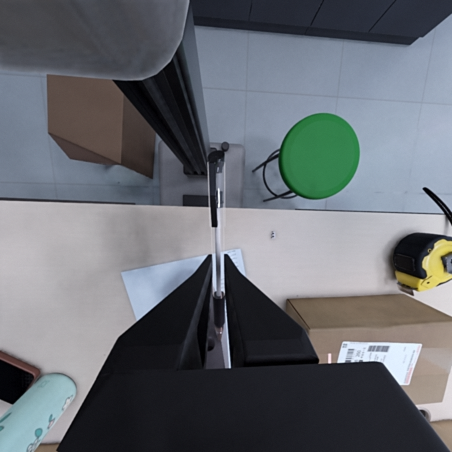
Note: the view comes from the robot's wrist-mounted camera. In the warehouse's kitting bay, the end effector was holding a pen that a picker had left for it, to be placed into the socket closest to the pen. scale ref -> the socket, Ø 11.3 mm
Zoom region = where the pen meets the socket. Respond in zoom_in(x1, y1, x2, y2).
zoom_in(180, 300, 280, 400)
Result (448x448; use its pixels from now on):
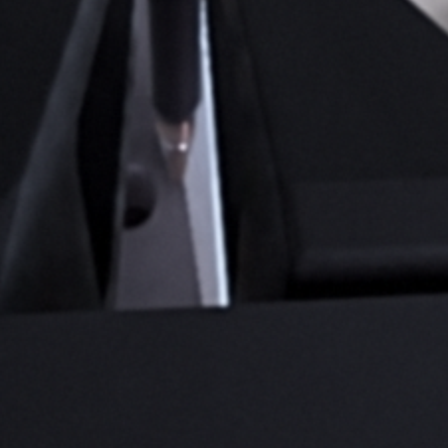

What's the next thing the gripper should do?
Tilt the pen's back end 13.2 deg nearer to the camera, pivoting on its leading end. Move the pen 9.9 mm to the left. Then guide it straight in.
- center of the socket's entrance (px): [130, 195]
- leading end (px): [178, 187]
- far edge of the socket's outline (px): [131, 164]
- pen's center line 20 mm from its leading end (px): [176, 112]
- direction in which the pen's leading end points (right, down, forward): [0.00, 0.96, 0.26]
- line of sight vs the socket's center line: 22.2 deg
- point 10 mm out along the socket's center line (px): [129, 171]
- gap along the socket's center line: 1.4 mm
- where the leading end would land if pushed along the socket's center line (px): [178, 190]
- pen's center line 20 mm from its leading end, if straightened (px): [178, 136]
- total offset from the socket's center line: 9.9 mm
